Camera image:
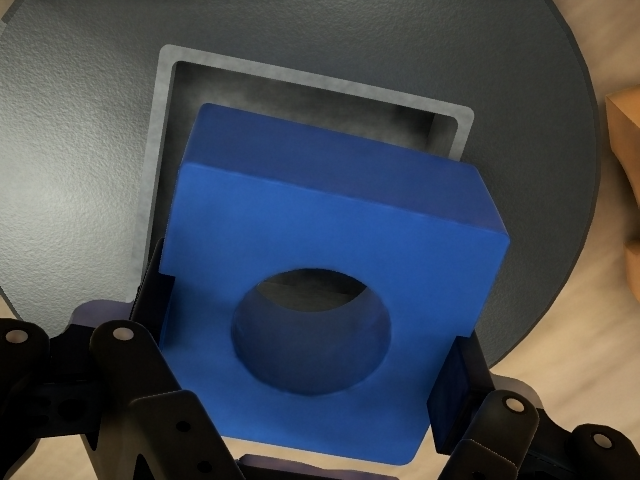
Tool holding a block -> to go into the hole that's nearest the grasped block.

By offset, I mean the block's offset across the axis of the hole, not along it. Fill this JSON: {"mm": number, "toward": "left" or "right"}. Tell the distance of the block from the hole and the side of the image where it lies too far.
{"mm": 5, "toward": "right"}
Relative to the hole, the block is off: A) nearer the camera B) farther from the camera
B
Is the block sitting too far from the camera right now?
Yes
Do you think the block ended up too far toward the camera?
No
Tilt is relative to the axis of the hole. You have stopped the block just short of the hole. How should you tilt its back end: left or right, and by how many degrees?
Right, 3°
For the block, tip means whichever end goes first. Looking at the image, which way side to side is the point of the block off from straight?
Right
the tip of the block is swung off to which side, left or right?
right
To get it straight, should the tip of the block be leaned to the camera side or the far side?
Lean it 2° to the camera side.
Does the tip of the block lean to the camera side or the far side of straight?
It leans to the far side, by 2°.
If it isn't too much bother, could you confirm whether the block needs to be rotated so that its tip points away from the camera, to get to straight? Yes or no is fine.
No
